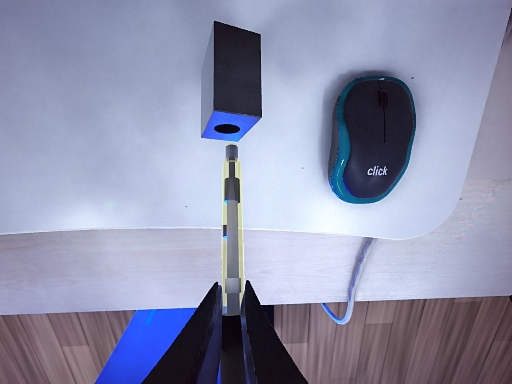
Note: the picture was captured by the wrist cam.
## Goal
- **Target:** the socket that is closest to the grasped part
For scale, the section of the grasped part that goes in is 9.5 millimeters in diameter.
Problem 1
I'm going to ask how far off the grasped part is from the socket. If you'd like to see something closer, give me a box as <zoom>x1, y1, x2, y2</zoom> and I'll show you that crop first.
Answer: <zoom>170, 80, 290, 200</zoom>
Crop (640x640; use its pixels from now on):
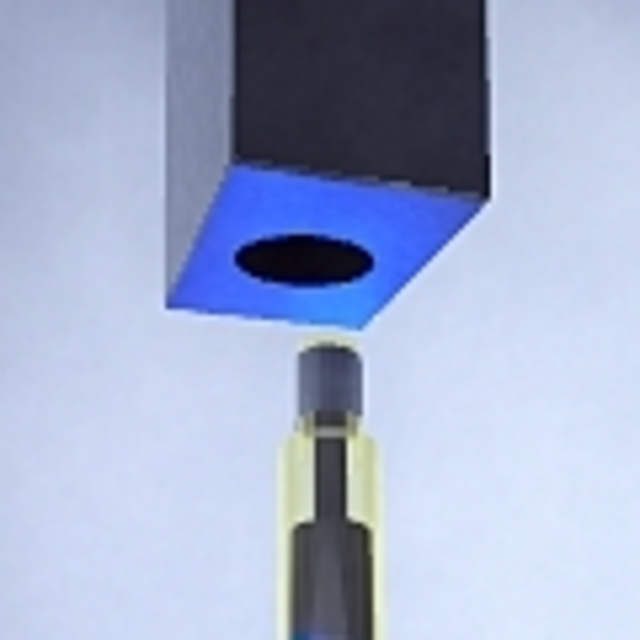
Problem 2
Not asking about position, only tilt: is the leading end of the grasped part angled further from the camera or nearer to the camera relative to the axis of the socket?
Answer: further
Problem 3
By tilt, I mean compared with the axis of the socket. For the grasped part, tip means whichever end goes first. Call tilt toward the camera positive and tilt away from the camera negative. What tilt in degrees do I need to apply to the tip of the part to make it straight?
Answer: +15°
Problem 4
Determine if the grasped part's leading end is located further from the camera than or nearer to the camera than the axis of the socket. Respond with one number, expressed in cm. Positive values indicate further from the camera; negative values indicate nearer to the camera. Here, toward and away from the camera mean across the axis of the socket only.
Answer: 0.09
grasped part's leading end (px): (328, 349)
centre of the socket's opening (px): (304, 262)
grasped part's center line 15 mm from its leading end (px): (330, 487)
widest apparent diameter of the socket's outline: 142 px
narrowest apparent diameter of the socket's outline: 52 px
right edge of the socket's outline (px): (375, 264)
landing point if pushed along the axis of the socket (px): (328, 266)
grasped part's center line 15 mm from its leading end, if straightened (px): (329, 500)
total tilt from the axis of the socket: 15°
